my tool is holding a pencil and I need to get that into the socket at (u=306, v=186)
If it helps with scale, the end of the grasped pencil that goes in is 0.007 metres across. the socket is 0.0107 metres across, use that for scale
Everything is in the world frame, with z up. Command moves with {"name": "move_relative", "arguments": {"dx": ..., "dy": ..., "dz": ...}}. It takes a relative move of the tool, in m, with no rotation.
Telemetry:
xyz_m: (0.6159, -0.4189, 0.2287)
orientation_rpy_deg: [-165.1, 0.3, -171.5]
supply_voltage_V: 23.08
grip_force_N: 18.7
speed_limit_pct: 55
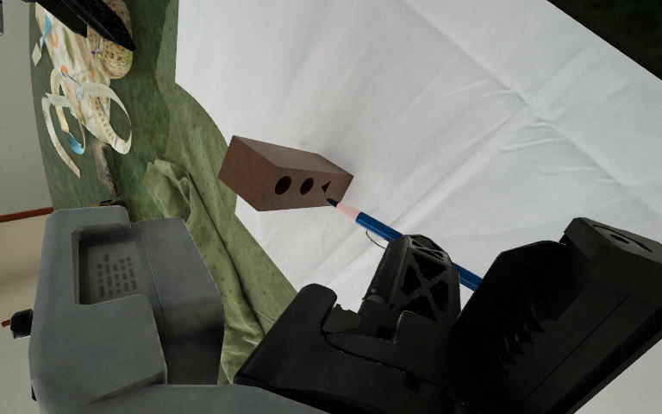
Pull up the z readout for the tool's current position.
0.2287
